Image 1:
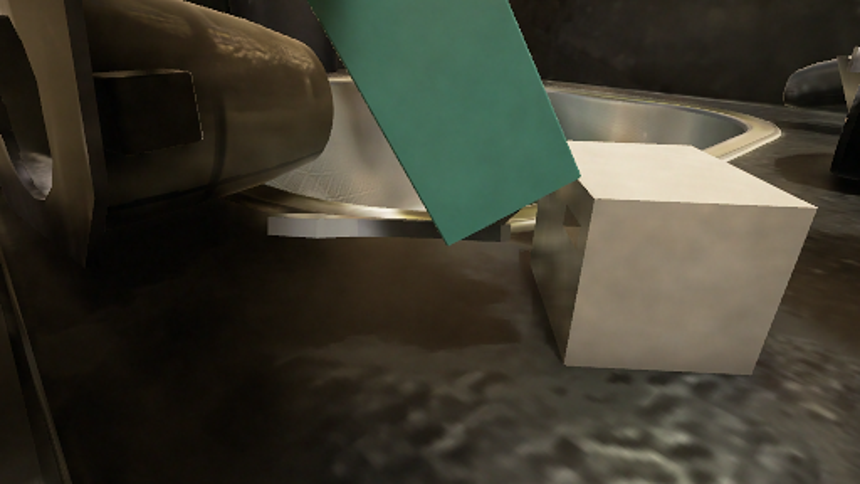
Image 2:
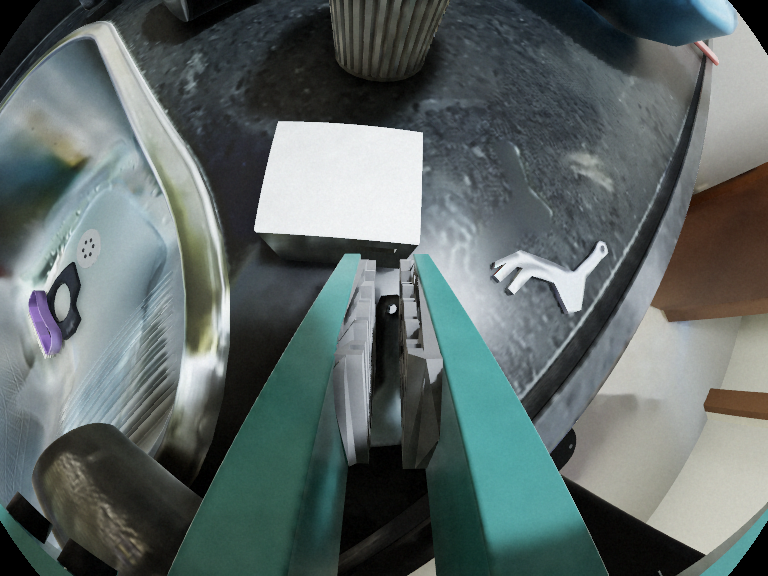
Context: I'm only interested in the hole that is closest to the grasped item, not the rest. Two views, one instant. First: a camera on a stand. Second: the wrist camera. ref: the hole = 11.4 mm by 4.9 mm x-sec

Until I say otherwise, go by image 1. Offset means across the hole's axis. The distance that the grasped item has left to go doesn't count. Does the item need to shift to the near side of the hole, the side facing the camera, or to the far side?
far
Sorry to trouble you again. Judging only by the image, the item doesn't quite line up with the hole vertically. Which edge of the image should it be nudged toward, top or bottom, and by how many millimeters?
Top, 2 mm
